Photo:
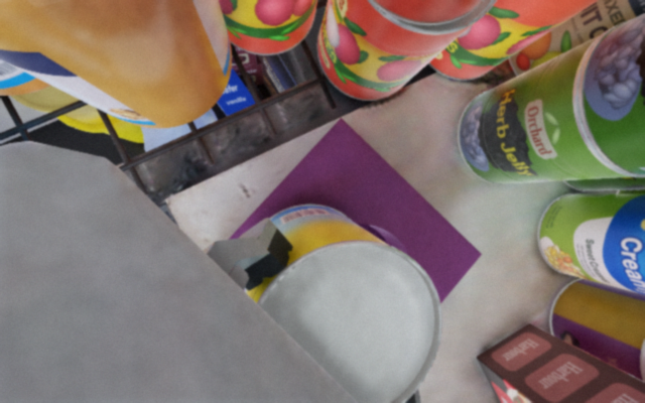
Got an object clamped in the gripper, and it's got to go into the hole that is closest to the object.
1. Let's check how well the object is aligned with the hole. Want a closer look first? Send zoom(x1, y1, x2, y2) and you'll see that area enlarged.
zoom(140, 33, 510, 403)
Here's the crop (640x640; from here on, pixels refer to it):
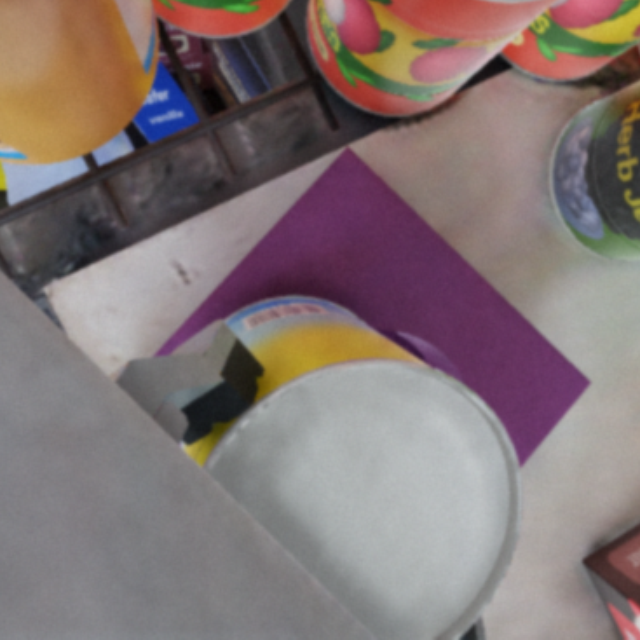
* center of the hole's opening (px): [379, 432]
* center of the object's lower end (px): [290, 403]
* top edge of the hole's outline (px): [379, 330]
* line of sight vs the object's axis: 23°
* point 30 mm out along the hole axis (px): [402, 456]
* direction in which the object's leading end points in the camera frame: [-0.24, -0.16, 0.96]
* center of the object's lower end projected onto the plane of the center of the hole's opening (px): [287, 396]
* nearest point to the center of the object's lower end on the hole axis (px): [388, 442]
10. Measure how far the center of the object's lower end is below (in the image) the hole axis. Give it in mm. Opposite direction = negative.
-14.5
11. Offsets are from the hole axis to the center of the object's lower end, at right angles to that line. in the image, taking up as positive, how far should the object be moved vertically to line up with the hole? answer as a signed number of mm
-14.5 mm
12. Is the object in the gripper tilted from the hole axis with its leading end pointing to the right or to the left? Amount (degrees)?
6° left
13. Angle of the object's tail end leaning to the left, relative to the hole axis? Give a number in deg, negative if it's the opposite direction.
-6
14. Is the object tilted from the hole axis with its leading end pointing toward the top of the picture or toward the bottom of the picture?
up
